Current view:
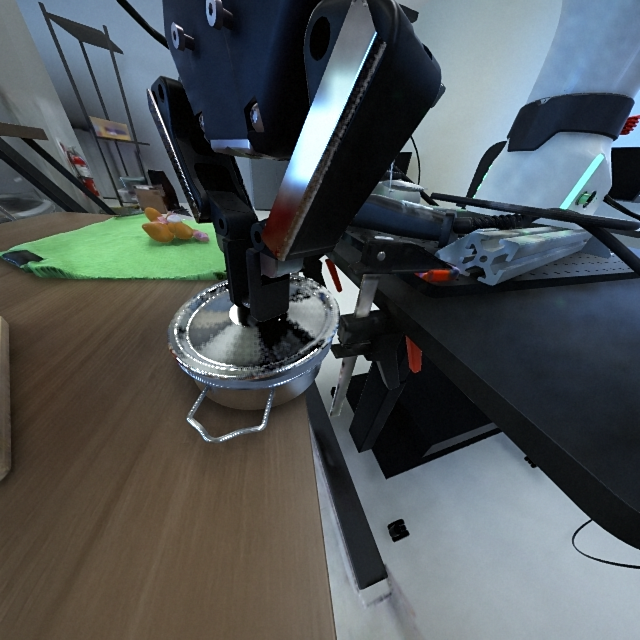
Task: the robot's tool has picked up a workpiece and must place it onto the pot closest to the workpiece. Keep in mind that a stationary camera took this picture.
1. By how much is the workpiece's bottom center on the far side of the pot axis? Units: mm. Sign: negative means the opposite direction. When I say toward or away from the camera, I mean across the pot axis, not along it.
-4.0
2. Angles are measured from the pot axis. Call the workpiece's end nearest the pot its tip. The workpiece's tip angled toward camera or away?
away
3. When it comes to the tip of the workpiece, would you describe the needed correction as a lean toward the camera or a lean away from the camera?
Toward
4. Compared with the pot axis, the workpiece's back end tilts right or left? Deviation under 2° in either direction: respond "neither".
left
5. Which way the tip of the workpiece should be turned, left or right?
It should be turned to the left.
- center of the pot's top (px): (259, 326)
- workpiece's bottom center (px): (260, 314)
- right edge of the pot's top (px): (330, 320)
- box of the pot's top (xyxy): [172, 291, 332, 388]
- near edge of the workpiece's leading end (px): (265, 368)
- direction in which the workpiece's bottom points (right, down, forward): [-0.01, 0.77, 0.63]
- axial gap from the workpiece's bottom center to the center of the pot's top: 12.2 mm
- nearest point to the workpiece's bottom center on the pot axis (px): (258, 311)
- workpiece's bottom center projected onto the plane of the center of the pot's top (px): (261, 329)
